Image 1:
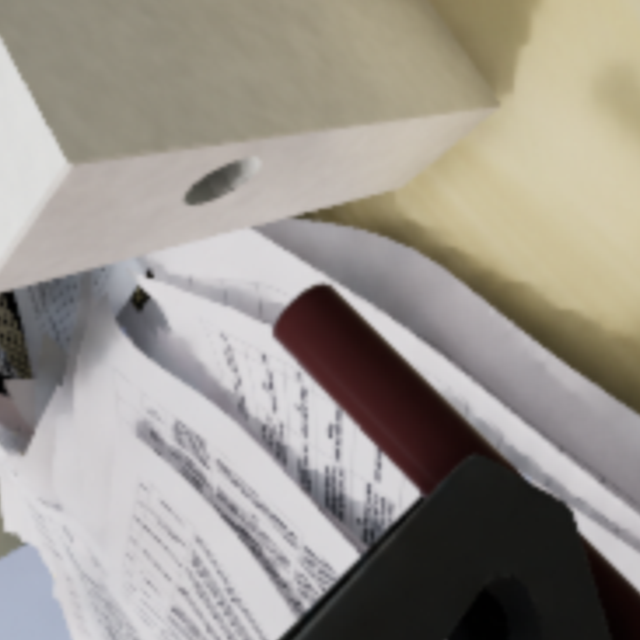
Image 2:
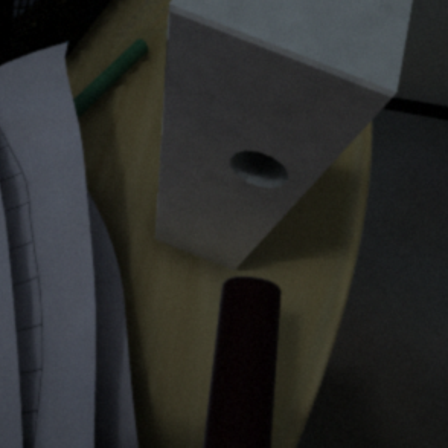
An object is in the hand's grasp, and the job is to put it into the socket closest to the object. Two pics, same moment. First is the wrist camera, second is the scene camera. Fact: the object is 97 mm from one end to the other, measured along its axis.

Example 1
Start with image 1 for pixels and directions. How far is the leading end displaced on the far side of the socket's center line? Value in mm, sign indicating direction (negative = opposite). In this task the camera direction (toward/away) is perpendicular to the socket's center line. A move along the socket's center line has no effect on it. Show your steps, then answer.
Image 1: leading end at (295, 303), socket at (222, 181)
Image 2: leading end at (252, 279), socket at (258, 170)
Let g be the gap along the axis, d the offset away from image 1's camera, and s the offset to the right in image 1
s ≈ 0.0 mm
In image 1 it looks 20.6 mm out along the axis: 0.95 g + 0.32 d = 20.6
In image 2 it looks 5.2 mm across the axis (right is positive): -0.74 d + 0.67 s = 5.2
Solving: g = 24.1 mm, d = -7.0 mm
=> -7.0
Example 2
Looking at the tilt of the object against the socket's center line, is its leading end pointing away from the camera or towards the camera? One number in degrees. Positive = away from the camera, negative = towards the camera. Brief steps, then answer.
If it were straight, the object would be seen about 82° from end-on
It's seen about 78° from end-on
Its back end leans 82 - 78 = 4° towards the camera, so its leading end points away from the camera
=> 4
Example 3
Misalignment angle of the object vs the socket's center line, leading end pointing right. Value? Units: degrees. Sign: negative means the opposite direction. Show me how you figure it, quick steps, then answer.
Leading end at (295, 303)
20 mm back along its center line: (394, 404)
If it were straight, that would be at (367, 425)
The difference has a component of 33.5 px right
At about 7.18 px/mm, that's 33.5 / 7.18 = 4.7 mm
Its back end leans asin(4.7 / 20) = 14° that way, so its leading end points left
=> -14
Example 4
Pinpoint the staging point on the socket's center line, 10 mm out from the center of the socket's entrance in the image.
(253, 233)
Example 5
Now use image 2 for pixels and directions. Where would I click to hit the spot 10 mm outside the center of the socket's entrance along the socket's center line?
(245, 210)
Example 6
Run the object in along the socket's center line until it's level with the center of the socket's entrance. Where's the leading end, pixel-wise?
(286, 168)
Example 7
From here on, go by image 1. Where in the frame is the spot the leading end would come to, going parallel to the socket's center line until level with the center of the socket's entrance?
(215, 169)
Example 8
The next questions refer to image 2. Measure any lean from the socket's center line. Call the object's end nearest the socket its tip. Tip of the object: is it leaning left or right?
Left.
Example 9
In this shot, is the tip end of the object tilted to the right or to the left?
It's tilted to the left.
